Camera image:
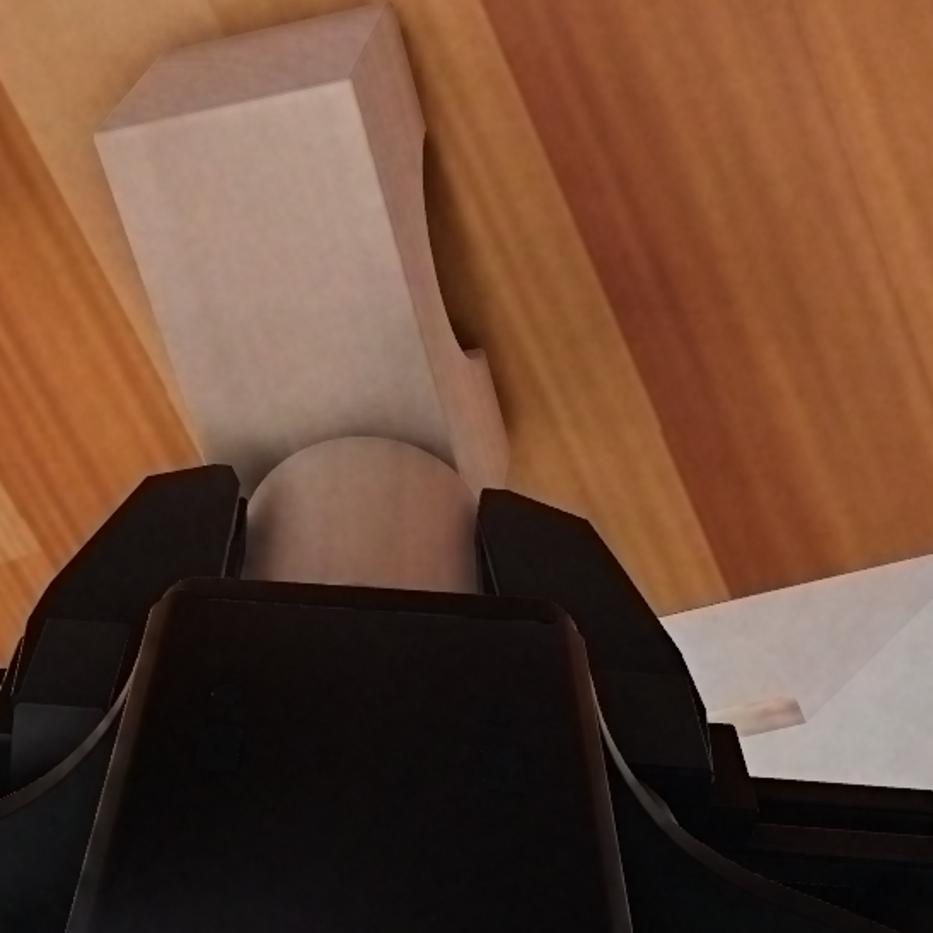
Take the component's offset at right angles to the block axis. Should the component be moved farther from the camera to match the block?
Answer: No
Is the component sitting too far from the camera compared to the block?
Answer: Yes
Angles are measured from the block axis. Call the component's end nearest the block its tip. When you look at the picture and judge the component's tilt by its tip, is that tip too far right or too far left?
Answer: The tip is too far left.
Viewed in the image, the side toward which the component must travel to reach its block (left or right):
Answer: Left
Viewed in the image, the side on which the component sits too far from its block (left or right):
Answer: Right
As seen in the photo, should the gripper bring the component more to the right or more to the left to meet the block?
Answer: It should bring it more to the left.
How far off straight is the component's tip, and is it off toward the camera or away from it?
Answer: 5.7°, away from the camera
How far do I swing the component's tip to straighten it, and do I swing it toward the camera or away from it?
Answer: 5.7°, toward the camera
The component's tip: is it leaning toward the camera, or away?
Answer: away
